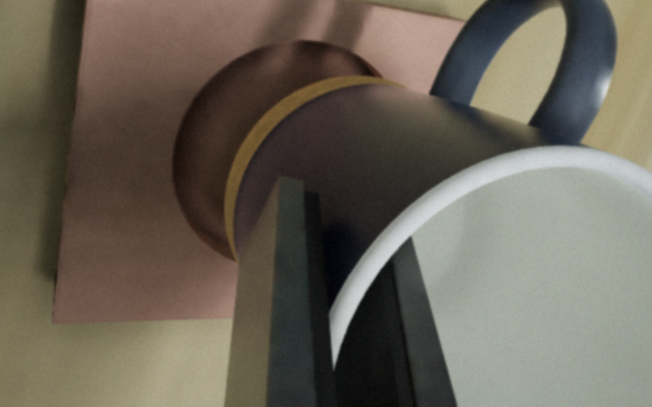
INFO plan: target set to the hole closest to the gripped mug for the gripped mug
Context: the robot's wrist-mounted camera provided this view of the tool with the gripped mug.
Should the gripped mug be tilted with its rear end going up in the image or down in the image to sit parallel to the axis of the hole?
down

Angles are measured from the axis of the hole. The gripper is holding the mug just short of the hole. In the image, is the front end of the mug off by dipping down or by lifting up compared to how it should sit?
down

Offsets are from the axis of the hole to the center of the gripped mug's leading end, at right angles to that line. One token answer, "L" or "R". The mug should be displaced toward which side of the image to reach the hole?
L

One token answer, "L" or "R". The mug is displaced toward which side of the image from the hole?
R

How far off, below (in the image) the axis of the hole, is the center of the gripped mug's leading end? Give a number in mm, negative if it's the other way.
7.7

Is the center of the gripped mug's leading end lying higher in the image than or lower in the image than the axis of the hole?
lower

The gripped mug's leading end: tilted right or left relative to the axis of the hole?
right

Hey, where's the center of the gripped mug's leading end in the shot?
[351, 200]

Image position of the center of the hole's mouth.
[296, 159]

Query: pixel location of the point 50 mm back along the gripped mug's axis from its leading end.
[415, 261]

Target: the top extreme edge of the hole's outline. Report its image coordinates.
[292, 40]

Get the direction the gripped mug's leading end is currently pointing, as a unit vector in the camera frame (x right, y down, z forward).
[-0.32, -0.17, 0.93]

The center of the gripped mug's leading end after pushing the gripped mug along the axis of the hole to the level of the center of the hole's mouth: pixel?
[329, 176]

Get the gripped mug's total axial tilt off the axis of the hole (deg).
7 degrees
